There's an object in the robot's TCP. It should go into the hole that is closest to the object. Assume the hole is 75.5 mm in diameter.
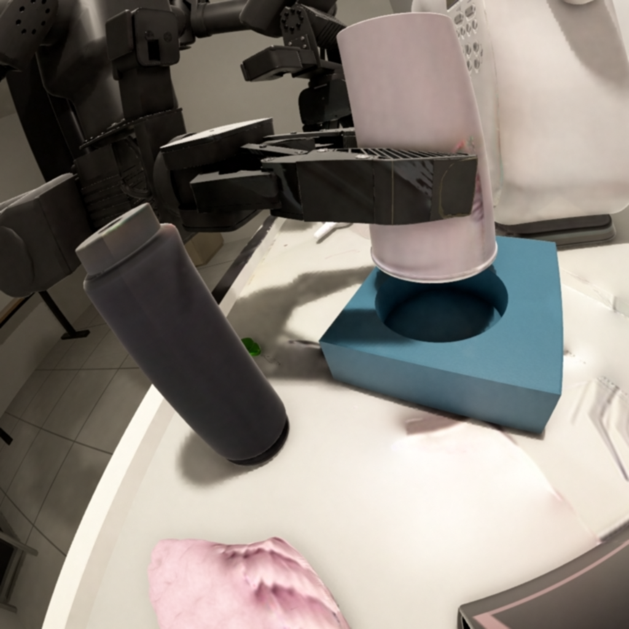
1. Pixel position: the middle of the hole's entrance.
(441, 293)

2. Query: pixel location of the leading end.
(434, 247)

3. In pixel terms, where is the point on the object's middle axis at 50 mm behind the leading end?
(424, 161)

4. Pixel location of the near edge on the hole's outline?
(443, 343)

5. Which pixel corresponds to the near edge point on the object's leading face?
(436, 284)

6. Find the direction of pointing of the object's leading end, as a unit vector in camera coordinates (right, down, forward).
[0.26, 0.76, 0.59]

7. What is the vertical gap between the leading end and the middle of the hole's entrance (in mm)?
18.5 mm

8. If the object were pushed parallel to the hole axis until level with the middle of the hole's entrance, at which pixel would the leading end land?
(436, 274)

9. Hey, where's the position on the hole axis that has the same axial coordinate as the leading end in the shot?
(439, 265)

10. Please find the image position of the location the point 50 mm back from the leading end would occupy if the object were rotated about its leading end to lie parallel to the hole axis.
(421, 162)

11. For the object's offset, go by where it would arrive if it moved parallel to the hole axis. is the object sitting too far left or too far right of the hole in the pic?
too far left

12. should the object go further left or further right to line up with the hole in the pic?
further right

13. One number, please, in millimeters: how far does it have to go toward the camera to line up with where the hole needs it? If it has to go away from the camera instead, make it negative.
+19.8 mm

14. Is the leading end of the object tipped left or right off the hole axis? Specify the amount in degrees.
left, 1.7 deg

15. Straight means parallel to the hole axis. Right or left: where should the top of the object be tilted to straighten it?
left

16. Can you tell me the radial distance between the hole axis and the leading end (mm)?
19.9 mm
